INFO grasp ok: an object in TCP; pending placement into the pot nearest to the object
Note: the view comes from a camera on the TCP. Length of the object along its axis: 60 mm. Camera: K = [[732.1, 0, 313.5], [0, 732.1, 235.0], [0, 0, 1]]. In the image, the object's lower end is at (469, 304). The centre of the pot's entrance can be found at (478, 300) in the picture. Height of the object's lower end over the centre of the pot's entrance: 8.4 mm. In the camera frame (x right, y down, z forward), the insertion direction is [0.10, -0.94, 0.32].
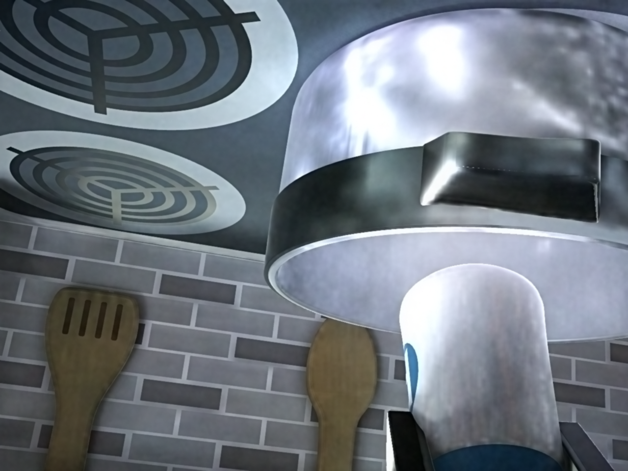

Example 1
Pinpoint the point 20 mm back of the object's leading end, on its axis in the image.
(477, 372)

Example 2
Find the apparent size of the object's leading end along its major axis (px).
136

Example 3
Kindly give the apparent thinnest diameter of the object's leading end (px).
85

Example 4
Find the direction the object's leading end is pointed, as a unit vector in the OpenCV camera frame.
[0.05, -0.71, 0.71]

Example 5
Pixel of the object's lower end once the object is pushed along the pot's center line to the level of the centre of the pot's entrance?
(470, 272)

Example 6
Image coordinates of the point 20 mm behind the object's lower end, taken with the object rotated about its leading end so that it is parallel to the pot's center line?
(466, 386)

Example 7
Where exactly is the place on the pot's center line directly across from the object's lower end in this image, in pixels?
(477, 329)

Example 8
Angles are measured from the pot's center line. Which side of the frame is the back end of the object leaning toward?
Right

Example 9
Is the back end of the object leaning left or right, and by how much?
Right, 7°

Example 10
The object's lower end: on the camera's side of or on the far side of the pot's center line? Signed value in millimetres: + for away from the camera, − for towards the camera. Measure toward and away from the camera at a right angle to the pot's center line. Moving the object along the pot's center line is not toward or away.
-28.4

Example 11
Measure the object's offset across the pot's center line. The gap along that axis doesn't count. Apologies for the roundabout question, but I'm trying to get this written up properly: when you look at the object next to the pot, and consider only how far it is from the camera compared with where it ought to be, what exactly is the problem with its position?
It's too close to the camera

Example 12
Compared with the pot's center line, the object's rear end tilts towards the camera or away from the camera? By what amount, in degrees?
26 degrees towards

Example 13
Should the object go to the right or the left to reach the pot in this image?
The right
